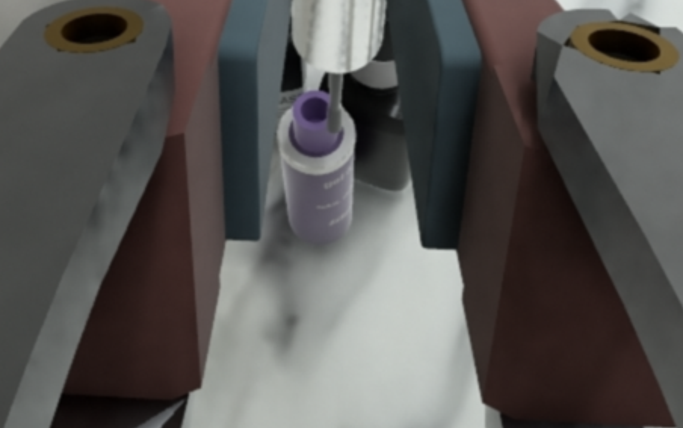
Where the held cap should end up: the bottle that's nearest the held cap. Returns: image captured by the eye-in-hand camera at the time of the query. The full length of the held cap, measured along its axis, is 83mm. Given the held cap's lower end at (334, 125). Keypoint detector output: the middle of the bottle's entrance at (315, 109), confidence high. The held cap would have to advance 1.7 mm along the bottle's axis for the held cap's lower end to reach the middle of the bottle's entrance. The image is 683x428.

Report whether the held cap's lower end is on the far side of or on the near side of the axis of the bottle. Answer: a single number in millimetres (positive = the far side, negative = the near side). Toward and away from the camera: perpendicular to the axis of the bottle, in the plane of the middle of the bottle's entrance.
-5.4
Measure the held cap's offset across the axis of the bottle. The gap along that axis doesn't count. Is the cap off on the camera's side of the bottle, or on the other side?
the camera's side
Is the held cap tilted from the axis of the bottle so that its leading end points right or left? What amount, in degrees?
left, 1 degree
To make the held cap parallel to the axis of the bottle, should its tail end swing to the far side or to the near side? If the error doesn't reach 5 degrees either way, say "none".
far side
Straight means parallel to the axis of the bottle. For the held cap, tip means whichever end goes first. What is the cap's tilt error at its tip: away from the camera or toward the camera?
The tip is off by 9° away from the camera.
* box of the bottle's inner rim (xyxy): [300, 97, 329, 123]
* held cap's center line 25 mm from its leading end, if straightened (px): (333, 66)
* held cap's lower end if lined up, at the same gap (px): (314, 106)
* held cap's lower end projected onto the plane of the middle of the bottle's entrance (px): (334, 129)
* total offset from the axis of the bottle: 7.0 mm
